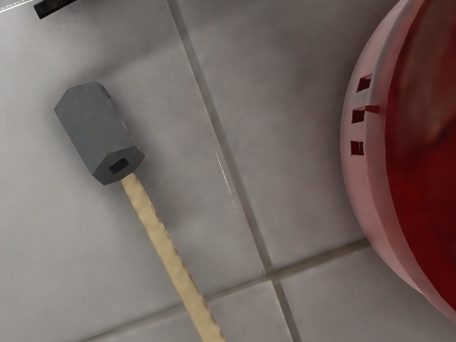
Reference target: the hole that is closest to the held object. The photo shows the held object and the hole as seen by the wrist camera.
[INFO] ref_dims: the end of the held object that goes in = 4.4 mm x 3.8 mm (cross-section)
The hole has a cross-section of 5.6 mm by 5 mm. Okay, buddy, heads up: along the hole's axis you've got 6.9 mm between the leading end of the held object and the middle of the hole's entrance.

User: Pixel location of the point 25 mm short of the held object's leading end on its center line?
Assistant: [161, 241]
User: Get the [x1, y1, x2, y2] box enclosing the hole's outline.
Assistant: [107, 157, 130, 174]
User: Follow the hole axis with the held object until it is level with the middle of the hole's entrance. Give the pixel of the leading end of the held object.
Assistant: [118, 162]
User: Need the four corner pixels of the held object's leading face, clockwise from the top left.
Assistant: [119, 181], [132, 172], [139, 179], [126, 188]
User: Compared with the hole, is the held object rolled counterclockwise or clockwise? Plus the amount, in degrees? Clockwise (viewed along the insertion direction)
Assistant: Unclear from this view: probably between 13° clockwise and 16° counterclockwise. I'd look again from closer, or from another side.
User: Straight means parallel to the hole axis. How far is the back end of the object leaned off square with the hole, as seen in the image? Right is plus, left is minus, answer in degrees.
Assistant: -2°
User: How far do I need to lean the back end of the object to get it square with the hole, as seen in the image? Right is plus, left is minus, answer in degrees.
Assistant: 2°
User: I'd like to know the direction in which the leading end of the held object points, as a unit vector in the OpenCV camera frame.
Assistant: [-0.40, -0.65, 0.65]
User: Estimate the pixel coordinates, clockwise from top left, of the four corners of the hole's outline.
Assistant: [107, 168], [123, 157], [130, 163], [114, 174]
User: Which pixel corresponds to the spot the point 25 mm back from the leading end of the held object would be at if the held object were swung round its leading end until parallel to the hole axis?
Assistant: [171, 250]
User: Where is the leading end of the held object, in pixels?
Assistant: [129, 180]
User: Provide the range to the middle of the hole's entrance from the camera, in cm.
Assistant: 21.5 cm
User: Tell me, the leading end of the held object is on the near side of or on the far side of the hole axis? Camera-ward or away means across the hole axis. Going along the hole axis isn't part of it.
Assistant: near side
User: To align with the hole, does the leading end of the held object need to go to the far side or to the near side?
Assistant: far side
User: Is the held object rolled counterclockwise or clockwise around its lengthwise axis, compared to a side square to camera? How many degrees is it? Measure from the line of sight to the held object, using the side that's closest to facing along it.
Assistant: Hard to tell from this view: somewhere between 5° clockwise and 24° counterclockwise. A closer look or another angle would help.
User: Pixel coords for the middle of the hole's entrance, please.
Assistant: [118, 166]
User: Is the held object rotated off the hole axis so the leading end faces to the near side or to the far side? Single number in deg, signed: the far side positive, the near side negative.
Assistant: +15
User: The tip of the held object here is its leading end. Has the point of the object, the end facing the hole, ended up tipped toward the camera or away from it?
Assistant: Away from it
